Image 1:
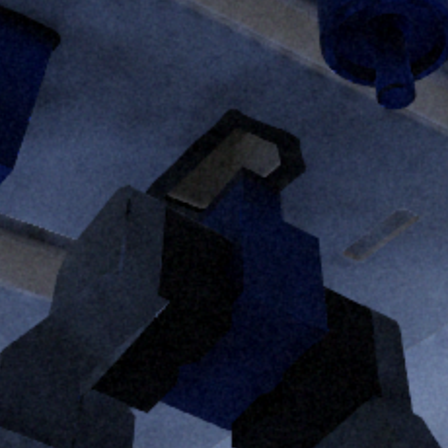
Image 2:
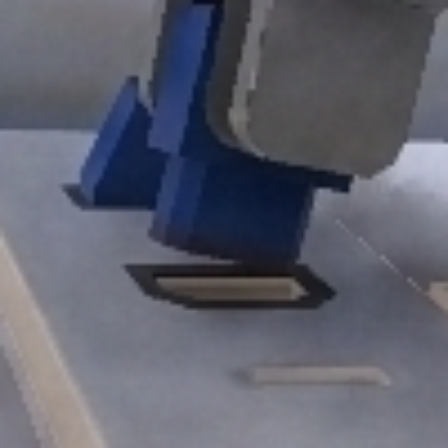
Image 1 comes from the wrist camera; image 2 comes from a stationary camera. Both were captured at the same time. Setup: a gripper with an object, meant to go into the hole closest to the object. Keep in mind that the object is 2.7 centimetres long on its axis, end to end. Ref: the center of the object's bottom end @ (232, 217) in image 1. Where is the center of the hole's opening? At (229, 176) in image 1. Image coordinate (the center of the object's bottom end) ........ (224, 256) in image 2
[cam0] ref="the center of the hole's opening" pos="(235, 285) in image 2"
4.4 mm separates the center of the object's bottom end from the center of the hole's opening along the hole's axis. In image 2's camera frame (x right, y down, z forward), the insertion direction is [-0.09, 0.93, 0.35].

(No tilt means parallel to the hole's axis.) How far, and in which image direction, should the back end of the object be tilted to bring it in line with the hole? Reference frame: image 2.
7.6° to the left
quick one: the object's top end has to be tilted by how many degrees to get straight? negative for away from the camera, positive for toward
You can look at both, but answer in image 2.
+10.7°
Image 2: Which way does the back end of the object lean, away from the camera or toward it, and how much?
Away from the camera, 10.7 degrees.
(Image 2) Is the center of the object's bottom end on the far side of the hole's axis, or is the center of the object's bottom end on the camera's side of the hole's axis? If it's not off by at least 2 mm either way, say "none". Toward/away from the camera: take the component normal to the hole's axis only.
camera's side
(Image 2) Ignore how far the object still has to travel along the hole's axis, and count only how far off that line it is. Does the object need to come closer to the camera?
No.
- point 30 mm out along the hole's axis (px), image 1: (231, 371)
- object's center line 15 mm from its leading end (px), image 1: (233, 294)
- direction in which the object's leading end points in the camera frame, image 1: [-0.07, -0.61, 0.79]
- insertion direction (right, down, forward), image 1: [-0.06, -0.78, 0.63]
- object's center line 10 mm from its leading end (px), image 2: (244, 172)
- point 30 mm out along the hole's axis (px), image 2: (264, 32)
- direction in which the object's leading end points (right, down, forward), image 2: [-0.23, 0.96, 0.17]
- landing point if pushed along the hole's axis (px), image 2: (220, 292)
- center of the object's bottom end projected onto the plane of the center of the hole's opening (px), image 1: (232, 192)
